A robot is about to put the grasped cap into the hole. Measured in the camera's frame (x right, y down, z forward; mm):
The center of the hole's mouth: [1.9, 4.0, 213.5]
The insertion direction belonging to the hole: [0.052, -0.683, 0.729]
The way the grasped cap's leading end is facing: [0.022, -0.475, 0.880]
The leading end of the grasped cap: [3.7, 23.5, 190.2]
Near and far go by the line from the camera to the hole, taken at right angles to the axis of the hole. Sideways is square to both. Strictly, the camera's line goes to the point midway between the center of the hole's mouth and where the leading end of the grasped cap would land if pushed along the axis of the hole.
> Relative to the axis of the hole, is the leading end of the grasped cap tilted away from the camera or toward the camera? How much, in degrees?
away, 15°
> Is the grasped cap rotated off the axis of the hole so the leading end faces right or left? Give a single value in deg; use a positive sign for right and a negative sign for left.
-1
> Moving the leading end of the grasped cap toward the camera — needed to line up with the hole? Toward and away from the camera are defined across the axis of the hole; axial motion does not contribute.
no
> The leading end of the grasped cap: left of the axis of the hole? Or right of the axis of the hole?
right
